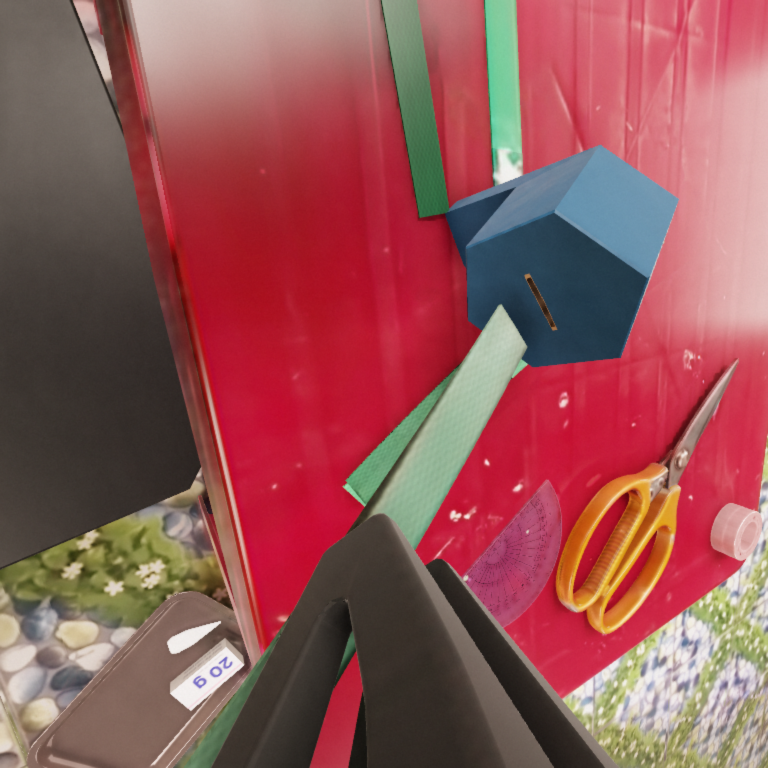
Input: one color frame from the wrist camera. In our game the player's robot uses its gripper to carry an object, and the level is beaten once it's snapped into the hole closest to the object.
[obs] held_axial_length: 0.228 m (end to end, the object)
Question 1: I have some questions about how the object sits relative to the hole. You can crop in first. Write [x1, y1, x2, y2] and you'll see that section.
[340, 250, 660, 570]
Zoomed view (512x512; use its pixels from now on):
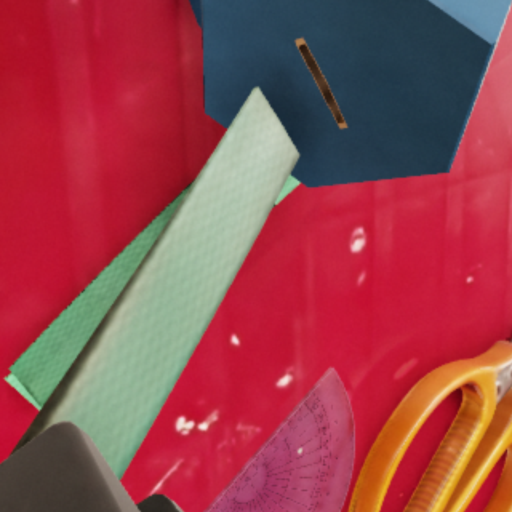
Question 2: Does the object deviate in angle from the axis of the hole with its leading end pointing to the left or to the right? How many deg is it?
Right, 1°
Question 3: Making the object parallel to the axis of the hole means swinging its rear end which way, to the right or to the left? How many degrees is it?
Right, 1°
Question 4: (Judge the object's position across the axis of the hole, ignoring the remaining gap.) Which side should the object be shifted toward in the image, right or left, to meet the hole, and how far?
Right, 3.2 mm
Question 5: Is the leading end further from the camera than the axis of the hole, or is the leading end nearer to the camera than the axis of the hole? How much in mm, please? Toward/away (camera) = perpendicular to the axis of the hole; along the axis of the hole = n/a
Further, 2.2 mm
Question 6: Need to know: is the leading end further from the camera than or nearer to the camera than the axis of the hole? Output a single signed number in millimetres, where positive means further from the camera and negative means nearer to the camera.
2.2
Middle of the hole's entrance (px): (322, 84)
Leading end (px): (279, 120)
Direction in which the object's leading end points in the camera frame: [0.55, -0.68, 0.49]
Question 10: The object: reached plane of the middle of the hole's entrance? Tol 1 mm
No
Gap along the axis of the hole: 10.6 mm
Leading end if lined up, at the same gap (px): (301, 121)
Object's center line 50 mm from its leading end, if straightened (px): (141, 345)
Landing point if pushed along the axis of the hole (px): (301, 85)
